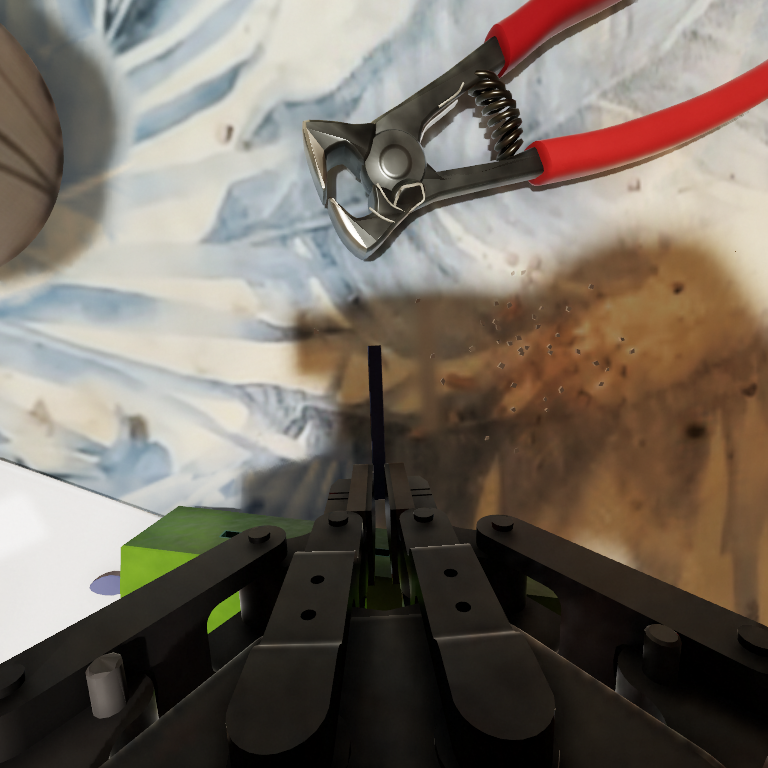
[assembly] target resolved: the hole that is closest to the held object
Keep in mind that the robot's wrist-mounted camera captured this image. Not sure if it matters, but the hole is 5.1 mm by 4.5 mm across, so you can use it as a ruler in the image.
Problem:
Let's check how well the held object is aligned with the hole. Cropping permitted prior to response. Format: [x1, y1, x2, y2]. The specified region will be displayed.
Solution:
[270, 400, 460, 590]
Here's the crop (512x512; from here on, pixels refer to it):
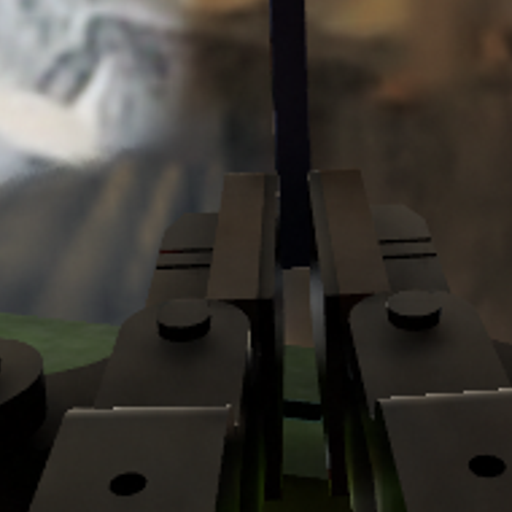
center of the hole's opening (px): [301, 410]
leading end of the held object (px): [296, 264]
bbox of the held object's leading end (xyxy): [278, 258, 315, 270]
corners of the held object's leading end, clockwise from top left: [278, 261], [312, 258], [315, 268], [280, 270]
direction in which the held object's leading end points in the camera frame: [0.04, 1.00, 0.07]

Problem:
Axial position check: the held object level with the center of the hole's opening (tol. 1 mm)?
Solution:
no
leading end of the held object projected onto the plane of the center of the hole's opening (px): [285, 410]

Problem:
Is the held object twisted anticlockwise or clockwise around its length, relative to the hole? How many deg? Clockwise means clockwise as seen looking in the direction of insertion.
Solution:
Unclear from this view: somewhere between 15 degrees clockwise and 22 degrees anticlockwise. A closer look or another angle would help.

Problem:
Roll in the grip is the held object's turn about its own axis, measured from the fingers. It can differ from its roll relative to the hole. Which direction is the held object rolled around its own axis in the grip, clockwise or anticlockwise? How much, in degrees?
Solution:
Hard to tell from this view: probably between 27 degrees clockwise and 10 degrees anticlockwise. I'd look again from closer, or from another side.

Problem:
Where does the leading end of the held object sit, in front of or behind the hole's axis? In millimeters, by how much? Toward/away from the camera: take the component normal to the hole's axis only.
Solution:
0 mm

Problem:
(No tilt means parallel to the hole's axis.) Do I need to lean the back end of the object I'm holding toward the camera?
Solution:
Yes.

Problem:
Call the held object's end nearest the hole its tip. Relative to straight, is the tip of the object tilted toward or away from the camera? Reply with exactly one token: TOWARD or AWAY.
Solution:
TOWARD

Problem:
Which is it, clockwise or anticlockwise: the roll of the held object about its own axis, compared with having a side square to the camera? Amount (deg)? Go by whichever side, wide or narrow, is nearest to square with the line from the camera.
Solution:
Unclear from this view: somewhere between 16 degrees clockwise and 21 degrees anticlockwise. A closer look or another angle would help.

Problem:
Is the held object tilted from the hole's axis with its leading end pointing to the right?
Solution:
yes

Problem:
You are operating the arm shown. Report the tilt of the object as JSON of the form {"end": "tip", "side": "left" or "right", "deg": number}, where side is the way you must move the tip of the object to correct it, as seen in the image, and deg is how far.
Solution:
{"end": "tip", "side": "left", "deg": 6}
